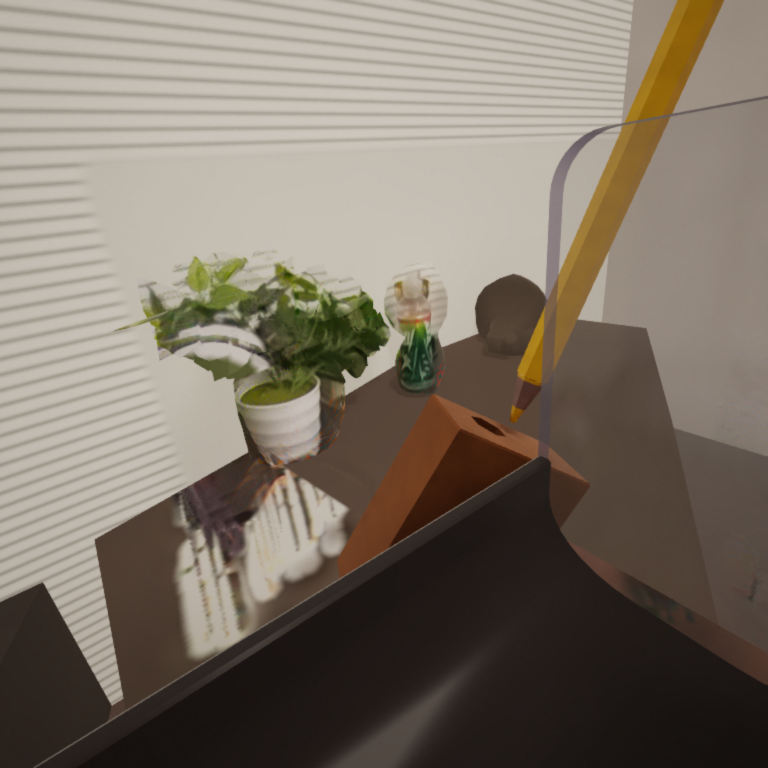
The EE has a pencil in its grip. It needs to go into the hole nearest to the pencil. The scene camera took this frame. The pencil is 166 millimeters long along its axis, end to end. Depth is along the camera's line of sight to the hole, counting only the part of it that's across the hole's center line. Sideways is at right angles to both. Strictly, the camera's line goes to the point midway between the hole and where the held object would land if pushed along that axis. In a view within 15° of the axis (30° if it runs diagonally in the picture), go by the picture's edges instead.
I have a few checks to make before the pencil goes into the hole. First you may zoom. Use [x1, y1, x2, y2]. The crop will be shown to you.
[460, 360, 580, 480]
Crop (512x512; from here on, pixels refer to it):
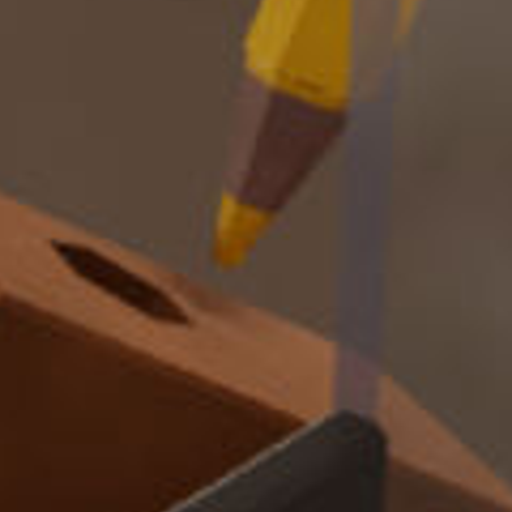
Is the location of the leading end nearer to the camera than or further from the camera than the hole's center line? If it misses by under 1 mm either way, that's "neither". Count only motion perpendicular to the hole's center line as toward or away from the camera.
Further
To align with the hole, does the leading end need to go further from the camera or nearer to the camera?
Nearer
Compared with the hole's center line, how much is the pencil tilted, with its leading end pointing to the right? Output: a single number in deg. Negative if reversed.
8
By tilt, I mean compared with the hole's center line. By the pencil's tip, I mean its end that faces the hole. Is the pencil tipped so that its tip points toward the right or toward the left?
Its tip points toward the right.
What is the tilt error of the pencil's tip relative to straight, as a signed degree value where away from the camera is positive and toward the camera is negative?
+7°
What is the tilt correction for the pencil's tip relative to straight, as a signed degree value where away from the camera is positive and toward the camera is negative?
-7°
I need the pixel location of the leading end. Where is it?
[223, 263]
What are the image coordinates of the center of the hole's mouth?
[121, 282]
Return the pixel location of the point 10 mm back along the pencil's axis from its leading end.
[294, 105]
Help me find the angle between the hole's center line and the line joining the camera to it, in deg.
78
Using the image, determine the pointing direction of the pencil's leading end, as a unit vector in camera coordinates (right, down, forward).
[-0.30, 0.90, 0.30]
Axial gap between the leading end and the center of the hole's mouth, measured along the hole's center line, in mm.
3 mm
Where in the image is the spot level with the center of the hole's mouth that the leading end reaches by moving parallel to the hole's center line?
[194, 309]
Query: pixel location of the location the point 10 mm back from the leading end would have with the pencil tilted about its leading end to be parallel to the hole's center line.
[318, 113]
